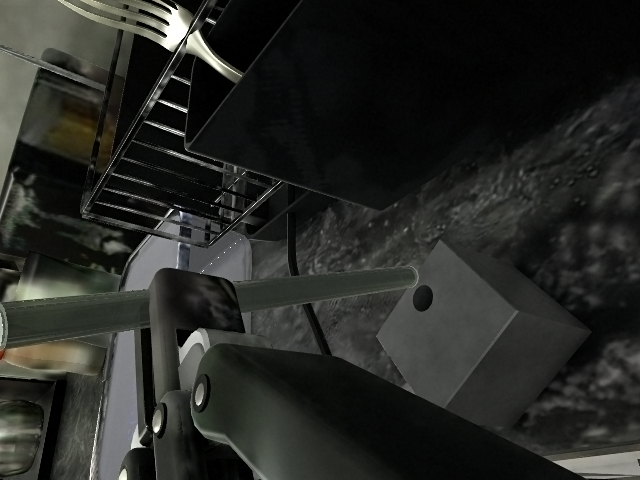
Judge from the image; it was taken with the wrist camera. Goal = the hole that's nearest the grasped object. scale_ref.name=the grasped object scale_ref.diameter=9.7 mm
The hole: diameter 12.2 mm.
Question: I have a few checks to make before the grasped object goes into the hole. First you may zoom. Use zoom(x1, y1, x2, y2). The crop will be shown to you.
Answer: zoom(330, 210, 450, 330)
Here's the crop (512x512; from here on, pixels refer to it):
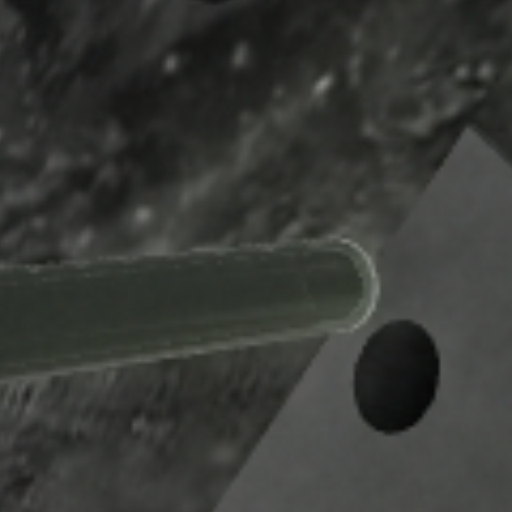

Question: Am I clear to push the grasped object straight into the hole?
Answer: Not yet. Swing the grasped object's back end 12° toward the top of the picture and 17° to the far side, pivoting on its leading end. Shift the grasped object 7.6 mm toward the bottom of the picture and 0.9 mm to the near side. Then slide it straight in.

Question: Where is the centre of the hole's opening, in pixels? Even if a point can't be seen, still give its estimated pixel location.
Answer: (395, 376)

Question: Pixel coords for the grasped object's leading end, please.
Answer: (336, 285)

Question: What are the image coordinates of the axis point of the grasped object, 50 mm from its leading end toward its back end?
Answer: (34, 321)

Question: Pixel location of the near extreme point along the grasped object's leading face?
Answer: (378, 292)

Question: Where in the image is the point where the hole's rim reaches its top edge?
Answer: (410, 320)

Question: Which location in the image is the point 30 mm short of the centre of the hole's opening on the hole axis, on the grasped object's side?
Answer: (183, 321)

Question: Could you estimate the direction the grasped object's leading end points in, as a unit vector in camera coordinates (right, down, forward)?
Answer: [0.66, -0.01, 0.75]

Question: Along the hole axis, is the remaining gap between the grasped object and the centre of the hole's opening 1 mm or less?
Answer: No

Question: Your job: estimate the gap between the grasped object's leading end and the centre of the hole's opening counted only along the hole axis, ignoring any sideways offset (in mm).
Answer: 10.6 mm

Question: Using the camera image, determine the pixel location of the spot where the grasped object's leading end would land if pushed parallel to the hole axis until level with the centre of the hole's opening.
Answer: (407, 305)
